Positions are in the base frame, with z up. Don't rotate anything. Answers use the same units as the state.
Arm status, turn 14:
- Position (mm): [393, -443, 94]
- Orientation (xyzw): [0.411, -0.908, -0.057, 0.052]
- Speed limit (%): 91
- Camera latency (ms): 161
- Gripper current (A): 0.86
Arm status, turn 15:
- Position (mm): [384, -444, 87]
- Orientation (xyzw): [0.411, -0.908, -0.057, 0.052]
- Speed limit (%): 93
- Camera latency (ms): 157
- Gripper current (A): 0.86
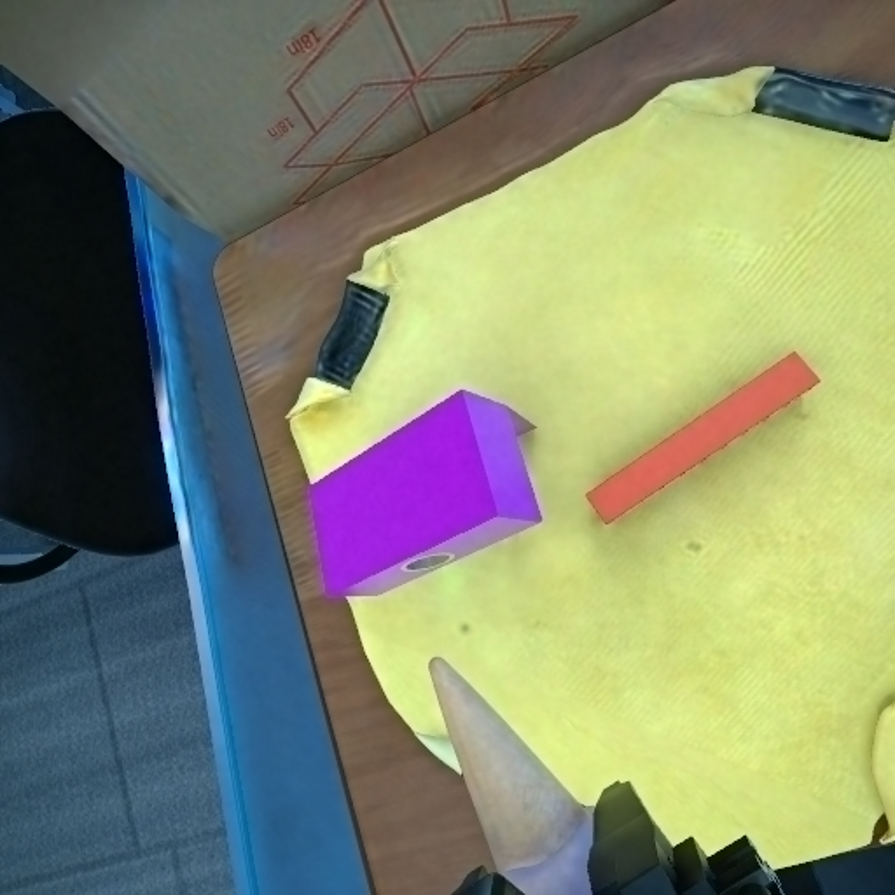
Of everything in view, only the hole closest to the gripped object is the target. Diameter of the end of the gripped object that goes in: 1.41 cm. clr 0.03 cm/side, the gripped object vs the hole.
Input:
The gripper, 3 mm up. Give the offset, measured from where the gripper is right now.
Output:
[0, 0, 3]
